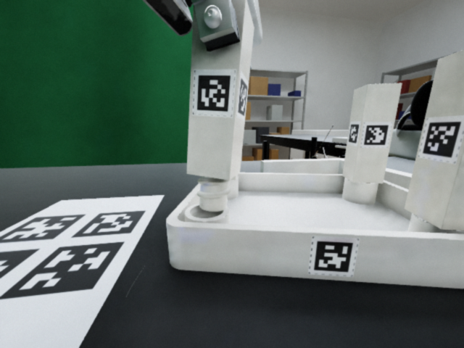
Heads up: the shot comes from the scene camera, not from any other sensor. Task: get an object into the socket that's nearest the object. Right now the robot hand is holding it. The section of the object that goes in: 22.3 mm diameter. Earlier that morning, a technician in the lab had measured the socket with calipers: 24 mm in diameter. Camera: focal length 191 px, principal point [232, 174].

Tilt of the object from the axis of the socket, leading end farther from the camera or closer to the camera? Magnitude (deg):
closer, 1°
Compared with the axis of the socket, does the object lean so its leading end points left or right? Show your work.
Leading end at [212, 206]
50 mm back along its center line: [217, 139]
If it were straight, that would be at [210, 139]
The difference has a component of 6.9 px right
At about 1.45 px/mm, that's 6.9 / 1.45 = 4.8 mm
Its top leans asin(4.8 / 50) = 6° that way, so its leading end points left
Answer: left
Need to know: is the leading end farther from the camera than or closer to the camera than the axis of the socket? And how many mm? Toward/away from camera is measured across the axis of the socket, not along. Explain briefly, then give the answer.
Leading end at [212, 206], socket at [206, 210]
Gap along the axis ≈ 1.4 mm
Pushed straight in, it lands at [212, 208]
Its miss has a component of 1.5 px farther from the camera
Scale that way ≈ 0.56 px/mm
Offset = 1.5 / 0.56 = 2.7 mm
Answer: farther, 2.7 mm
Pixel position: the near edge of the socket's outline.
[206, 218]
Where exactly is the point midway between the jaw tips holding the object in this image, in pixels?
[232, 62]
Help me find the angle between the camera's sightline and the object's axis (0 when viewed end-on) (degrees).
68°
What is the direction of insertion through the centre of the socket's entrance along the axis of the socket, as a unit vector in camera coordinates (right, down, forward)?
[0.00, 0.97, 0.24]
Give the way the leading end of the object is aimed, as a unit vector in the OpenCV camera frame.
[-0.09, 0.98, 0.20]
